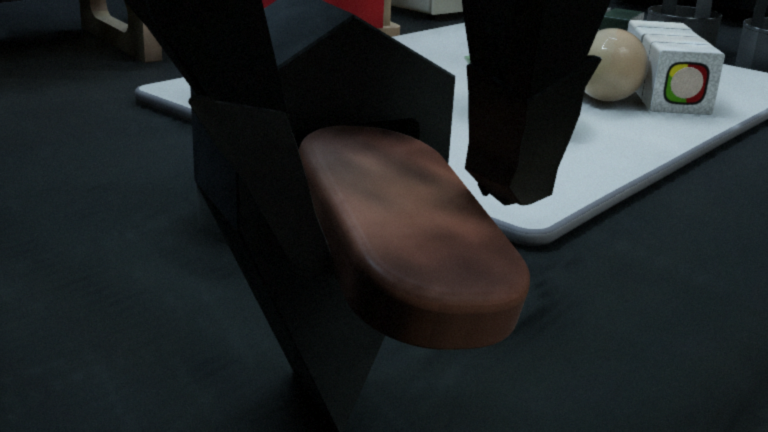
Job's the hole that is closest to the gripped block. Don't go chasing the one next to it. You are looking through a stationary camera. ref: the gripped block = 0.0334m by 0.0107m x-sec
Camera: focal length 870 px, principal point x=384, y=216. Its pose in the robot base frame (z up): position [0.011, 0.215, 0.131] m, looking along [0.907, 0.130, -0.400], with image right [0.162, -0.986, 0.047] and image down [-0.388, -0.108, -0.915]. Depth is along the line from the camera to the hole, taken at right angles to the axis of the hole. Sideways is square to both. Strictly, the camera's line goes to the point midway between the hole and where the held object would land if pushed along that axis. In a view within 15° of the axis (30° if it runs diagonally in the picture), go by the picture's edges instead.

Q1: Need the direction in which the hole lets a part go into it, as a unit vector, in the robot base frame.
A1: [0.80, 0.60, 0.00]
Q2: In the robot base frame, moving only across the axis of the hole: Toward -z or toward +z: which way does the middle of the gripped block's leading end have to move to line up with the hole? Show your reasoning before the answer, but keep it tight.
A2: Move toward the bottom of the picture ≈ 1.9 mm, along [-0.37, 0.50, -0.78]
Move away from the viewer ≈ 2.0 mm, along [0.47, -0.63, -0.62]
z: 1.9 × -0.78 + 2.0 × -0.62 = -2.7 mm
Answer: -z
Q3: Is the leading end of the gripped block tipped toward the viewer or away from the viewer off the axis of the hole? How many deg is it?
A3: 1° away
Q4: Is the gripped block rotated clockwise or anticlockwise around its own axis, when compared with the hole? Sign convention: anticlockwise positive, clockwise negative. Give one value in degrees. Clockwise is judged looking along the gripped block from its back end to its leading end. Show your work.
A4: Across its leading end, its midline runs from x=317, y=142 to x=386, y=145
Matched to the hole, that would run from x=317, y=146 to x=386, y=141
So it's rolled about 7° clockwise
Answer: -7
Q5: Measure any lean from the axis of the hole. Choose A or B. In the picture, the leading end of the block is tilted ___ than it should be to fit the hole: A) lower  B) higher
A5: B
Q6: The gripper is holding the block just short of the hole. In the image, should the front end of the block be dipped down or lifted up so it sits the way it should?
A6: down
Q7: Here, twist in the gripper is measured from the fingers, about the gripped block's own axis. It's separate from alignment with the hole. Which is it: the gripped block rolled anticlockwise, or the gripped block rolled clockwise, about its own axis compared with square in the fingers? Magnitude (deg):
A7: 16° clockwise
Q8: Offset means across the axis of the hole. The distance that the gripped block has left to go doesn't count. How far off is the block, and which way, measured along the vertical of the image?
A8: 1.9 mm toward the top
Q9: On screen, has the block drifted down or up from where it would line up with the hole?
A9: Up
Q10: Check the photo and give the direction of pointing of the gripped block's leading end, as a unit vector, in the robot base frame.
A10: [0.87, 0.48, 0.15]
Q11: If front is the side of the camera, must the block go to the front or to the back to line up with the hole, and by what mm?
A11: To the back, 2.0 mm.
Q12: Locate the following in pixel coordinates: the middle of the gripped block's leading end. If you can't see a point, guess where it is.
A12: x=352, y=144
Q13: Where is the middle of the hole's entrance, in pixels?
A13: x=350, y=152
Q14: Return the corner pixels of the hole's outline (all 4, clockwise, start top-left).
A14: x=276, y=132, x=420, y=116, x=417, y=170, x=276, y=190
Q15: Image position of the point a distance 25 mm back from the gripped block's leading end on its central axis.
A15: x=388, y=199
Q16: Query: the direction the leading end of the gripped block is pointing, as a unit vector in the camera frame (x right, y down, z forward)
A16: [-0.32, -0.52, 0.79]
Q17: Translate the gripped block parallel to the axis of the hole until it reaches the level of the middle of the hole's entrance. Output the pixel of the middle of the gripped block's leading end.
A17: x=349, y=141
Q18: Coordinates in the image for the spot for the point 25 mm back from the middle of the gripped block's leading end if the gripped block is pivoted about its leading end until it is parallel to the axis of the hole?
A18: x=404, y=181
